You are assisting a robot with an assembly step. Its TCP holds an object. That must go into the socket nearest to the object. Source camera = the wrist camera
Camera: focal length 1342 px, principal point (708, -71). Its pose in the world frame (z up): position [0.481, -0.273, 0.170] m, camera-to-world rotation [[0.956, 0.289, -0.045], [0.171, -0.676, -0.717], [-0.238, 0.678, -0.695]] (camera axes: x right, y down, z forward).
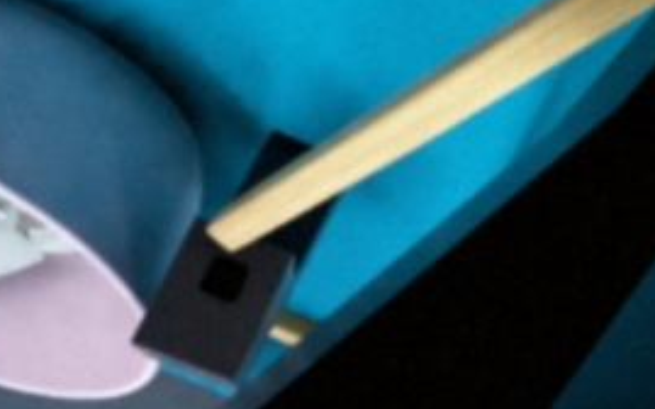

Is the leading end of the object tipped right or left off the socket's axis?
Left

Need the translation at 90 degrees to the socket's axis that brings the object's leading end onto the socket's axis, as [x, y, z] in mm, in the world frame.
[2.4, -3.1, 7.8]

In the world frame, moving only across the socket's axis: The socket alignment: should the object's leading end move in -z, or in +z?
+z

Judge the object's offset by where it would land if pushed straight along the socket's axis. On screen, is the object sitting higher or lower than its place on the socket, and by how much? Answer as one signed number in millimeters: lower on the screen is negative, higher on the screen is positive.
+8.7 mm

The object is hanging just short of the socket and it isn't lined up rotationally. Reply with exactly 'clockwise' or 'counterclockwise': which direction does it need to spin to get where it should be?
counterclockwise

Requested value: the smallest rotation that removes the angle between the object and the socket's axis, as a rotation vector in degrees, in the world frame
[3, -5, 13]

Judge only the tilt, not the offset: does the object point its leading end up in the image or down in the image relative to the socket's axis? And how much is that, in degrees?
Up, 1 degree

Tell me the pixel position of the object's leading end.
(230, 228)

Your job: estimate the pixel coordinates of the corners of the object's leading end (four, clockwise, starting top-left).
(228, 202), (256, 225), (231, 253), (203, 230)

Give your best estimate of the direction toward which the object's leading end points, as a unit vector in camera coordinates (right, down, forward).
[-0.50, 0.31, 0.81]

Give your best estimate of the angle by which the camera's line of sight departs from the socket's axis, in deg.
8 degrees

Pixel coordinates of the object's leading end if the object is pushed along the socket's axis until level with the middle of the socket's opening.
(231, 233)
